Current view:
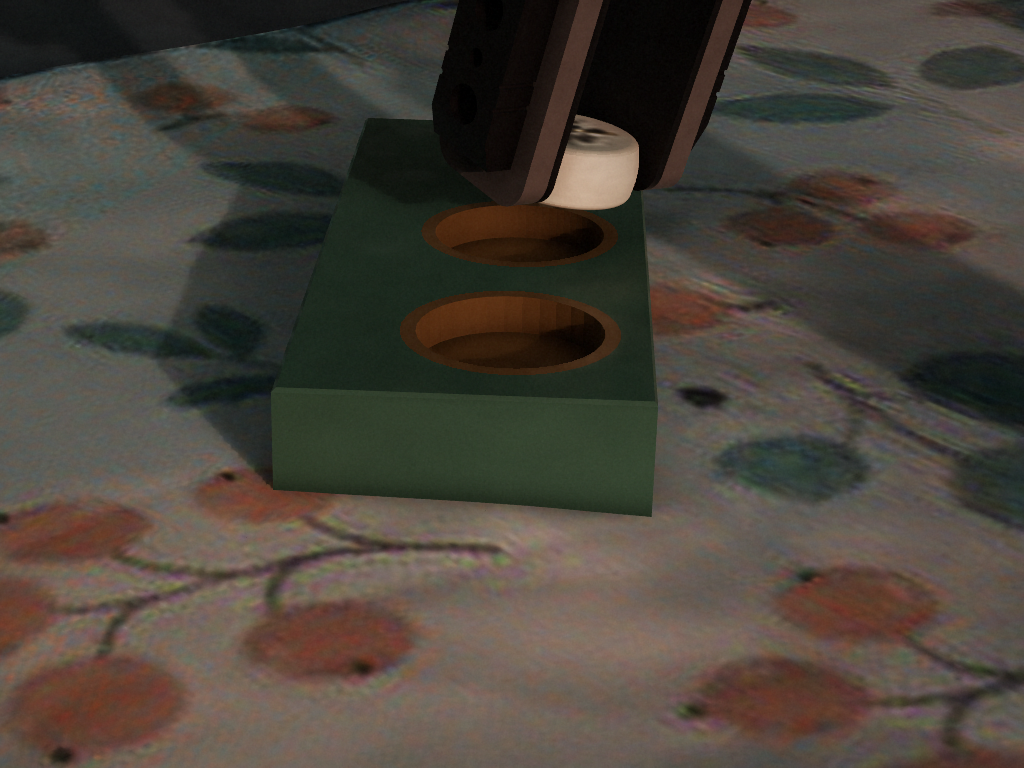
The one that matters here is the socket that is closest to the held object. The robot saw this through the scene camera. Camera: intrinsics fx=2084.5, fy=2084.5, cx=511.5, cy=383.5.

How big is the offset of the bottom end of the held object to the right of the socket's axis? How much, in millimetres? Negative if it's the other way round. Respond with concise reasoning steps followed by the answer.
Lower end at (559, 187), socket at (519, 232)
Gap along the axis ≈ 9.3 mm
Pushed straight in, it lands at (557, 240)
Its miss has a component of 37.6 px to the right
Scale that way ≈ 5.88 px/mm
Offset = 37.6 / 5.88 = 6.4 mm
Answer: 6.4

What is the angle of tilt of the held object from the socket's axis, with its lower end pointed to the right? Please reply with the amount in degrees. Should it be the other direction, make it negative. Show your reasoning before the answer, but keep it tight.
Lower end at (559, 187)
10 mm back along its center line: (569, 130)
If it were straight, that would be at (561, 130)
The difference has a component of 8.1 px to the right
At about 6.04 px/mm, that's 8.1 / 6.04 = 1.3 mm
Its back end leans asin(1.3 / 10) = 7° that way, so its lower end points to the left
Answer: -7

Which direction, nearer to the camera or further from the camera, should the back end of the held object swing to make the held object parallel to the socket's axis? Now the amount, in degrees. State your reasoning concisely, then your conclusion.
Lower end at (559, 187)
10 mm back along its center line: (569, 130)
If it were straight, that would be at (561, 130)
The difference has a component of 0.3 px further from the camera
At about 1.75 px/mm, that's 0.3 / 1.75 = 0.2 mm
Its back end leans asin(0.2 / 10) = 1° that way, so its lower end points nearer to the camera
Answer: nearer, 1°

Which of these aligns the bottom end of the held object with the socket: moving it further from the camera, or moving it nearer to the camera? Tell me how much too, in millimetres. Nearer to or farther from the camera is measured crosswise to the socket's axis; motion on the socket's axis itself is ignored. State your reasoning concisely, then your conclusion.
Lower end at (559, 187), socket at (519, 232)
Gap along the axis ≈ 9.3 mm
Pushed straight in, it lands at (557, 240)
Its miss has a component of 6.6 px nearer to the camera
Scale that way ≈ 1.98 px/mm
Offset = 6.6 / 1.98 = 3.3 mm
Answer: further, 3.3 mm
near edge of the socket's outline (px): (518, 261)
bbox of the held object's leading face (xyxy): [488, 164, 629, 212]
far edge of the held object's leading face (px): (558, 167)
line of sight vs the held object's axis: 73°
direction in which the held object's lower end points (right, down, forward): [-0.16, 0.91, 0.38]
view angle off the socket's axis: 70°
